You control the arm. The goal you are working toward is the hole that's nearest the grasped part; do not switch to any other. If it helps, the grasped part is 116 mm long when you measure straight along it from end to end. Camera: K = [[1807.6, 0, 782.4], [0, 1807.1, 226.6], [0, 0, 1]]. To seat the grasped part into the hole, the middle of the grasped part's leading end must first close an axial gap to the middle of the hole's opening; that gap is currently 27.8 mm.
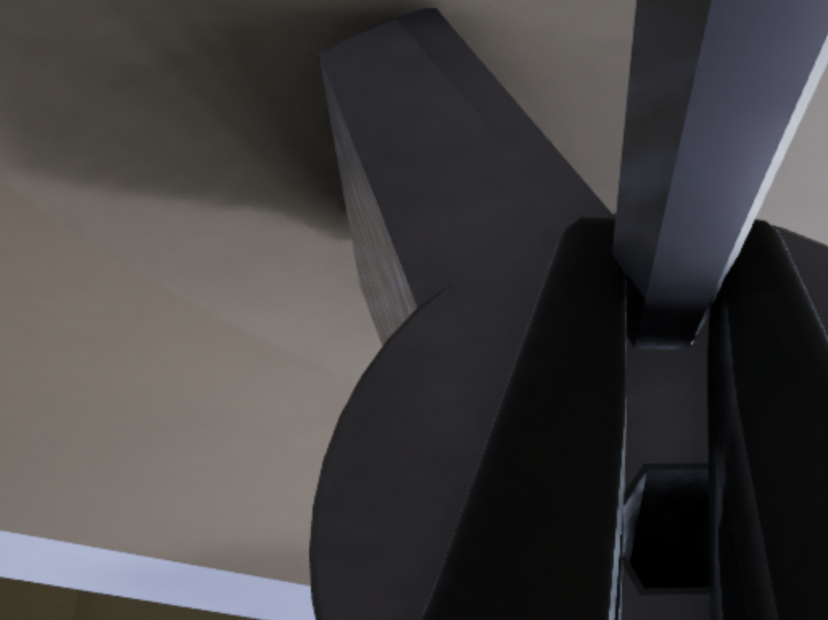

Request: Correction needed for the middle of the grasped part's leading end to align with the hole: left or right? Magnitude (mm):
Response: right, 4.7 mm

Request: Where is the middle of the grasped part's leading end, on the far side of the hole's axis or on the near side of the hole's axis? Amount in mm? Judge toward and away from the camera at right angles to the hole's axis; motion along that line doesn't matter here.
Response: far side, 5.3 mm

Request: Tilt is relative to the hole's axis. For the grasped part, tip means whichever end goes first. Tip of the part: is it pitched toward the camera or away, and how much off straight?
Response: Away, 16°

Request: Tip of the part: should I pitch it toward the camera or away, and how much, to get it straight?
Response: Toward, 16°

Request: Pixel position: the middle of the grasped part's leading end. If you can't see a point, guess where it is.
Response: (661, 303)

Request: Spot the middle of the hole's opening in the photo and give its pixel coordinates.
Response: (682, 527)

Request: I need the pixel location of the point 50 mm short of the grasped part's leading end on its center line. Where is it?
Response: (719, 96)

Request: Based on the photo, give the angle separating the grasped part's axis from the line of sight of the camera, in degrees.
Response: 9°

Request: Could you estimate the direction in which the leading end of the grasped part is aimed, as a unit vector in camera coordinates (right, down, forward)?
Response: [-0.11, 0.20, 0.97]

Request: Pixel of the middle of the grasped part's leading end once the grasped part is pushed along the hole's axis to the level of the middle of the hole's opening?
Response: (636, 452)

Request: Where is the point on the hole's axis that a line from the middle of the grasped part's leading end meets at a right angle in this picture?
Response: (717, 392)
